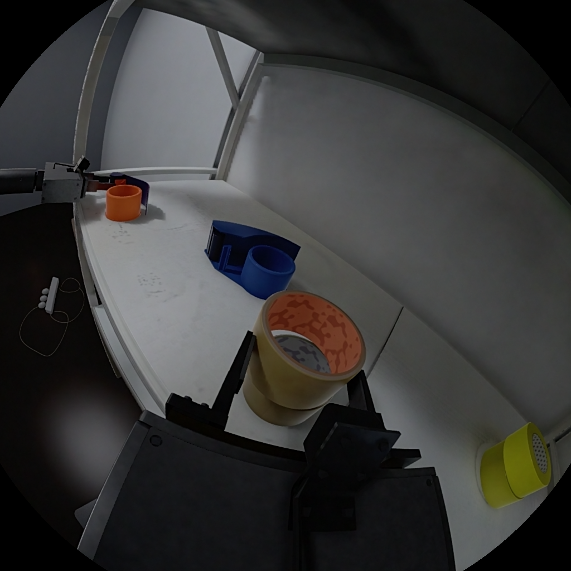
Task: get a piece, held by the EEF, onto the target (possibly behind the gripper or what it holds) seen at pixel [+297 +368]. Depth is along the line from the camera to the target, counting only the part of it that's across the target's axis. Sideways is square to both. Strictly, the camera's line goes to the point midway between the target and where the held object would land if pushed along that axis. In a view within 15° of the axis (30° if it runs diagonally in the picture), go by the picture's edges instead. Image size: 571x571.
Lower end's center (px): (292, 363)
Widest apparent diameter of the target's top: 89 px
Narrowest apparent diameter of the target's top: 70 px
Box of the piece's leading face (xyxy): [243, 325, 336, 409]
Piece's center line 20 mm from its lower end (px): (302, 350)
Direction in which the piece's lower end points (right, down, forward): [-0.37, 0.75, 0.54]
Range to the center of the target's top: 22.1 cm
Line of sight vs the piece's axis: 41°
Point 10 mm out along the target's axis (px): (302, 363)
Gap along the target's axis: 14.5 mm
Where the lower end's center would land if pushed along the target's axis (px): (286, 371)
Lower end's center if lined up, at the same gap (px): (304, 360)
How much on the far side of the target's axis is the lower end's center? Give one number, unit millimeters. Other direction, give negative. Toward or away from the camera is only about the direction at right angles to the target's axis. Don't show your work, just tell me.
-10.7
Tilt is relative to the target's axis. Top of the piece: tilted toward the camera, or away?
Away
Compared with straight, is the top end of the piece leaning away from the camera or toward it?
Away
